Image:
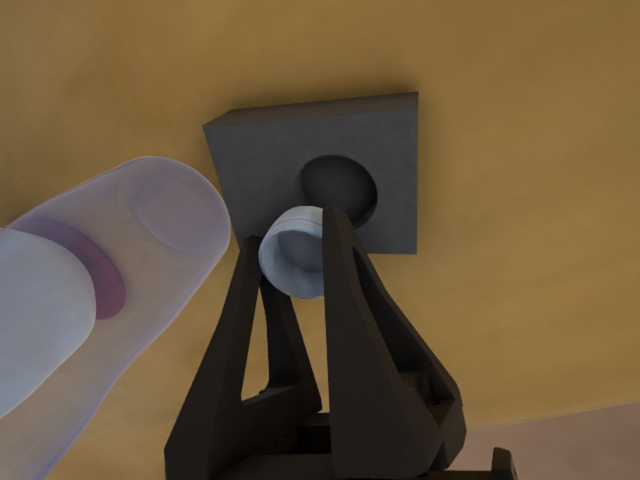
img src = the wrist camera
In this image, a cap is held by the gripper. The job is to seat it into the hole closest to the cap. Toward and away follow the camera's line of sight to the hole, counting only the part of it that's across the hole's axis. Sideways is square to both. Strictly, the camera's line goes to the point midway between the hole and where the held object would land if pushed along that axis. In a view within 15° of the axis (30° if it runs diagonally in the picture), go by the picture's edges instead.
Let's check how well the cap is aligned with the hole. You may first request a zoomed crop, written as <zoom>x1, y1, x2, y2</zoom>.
<zoom>190, 120, 410, 340</zoom>
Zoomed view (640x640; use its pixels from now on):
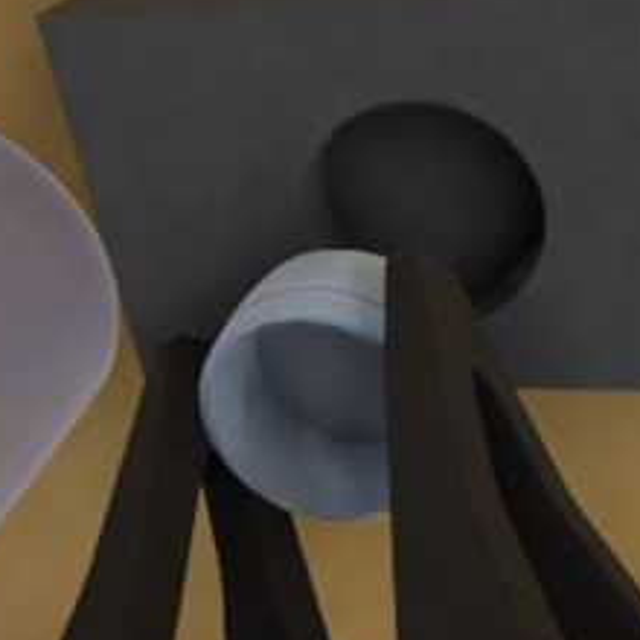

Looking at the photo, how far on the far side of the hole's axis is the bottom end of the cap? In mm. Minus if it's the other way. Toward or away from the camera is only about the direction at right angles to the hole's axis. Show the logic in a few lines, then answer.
Leading end at (356, 352), hole at (420, 221)
Gap along the axis ≈ 8.9 mm
Pushed straight in, it lands at (371, 319)
Its miss has a component of 109.4 px further from the camera
Scale that way ≈ 6.0 px/mm
Offset = 109.4 / 6.0 = 18.2 mm
Answer: 18.2
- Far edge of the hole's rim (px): (377, 315)
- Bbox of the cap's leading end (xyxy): [248, 245, 470, 447]
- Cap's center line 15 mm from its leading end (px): (324, 408)
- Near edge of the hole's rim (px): (469, 113)
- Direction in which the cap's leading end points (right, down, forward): [0.26, -0.48, 0.84]
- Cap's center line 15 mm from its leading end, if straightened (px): (328, 414)
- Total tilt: 4 degrees
